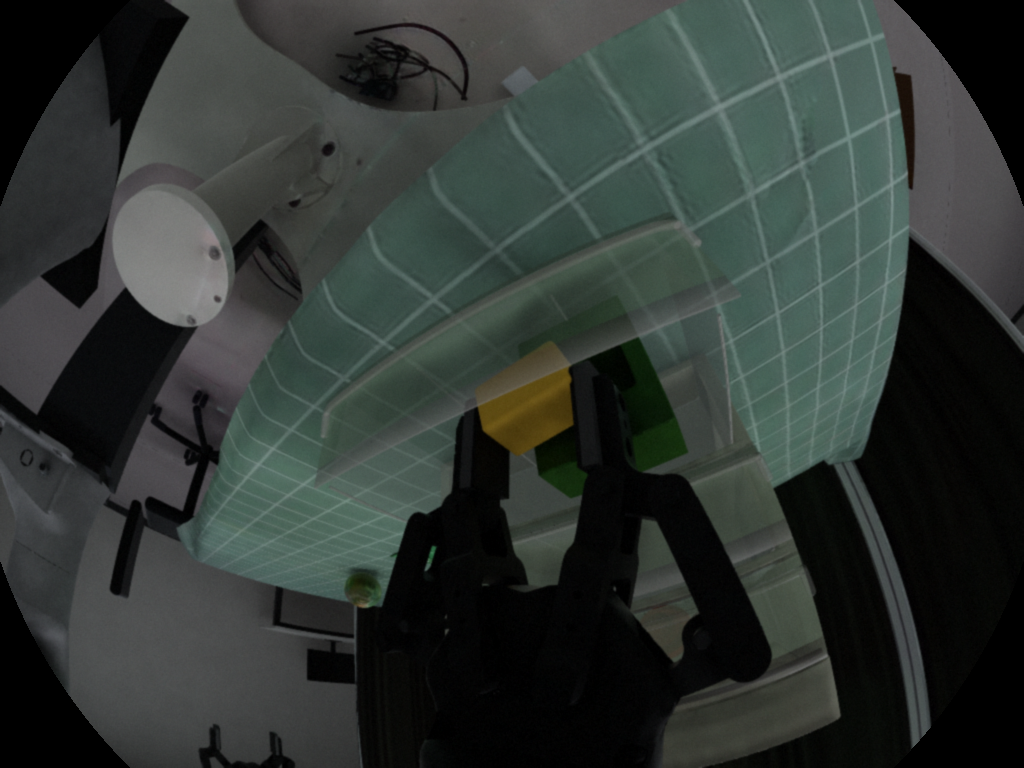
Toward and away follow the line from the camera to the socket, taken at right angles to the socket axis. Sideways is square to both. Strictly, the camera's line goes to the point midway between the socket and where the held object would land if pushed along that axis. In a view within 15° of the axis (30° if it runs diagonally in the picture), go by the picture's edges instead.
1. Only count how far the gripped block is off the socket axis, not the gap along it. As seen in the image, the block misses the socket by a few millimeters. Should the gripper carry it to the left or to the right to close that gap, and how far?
To the right, 21 mm

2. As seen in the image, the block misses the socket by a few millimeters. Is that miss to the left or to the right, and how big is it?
To the left, 21 mm

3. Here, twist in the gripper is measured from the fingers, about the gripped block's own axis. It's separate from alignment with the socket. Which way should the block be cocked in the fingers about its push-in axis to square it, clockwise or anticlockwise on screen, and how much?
clockwise, 19°

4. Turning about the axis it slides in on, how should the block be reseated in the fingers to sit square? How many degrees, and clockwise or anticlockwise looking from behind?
19 degrees clockwise

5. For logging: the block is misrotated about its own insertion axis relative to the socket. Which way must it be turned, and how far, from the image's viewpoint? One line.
clockwise 8 degrees

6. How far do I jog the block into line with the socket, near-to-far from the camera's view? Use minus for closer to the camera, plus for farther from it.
+4 mm

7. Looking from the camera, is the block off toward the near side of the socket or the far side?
Near side
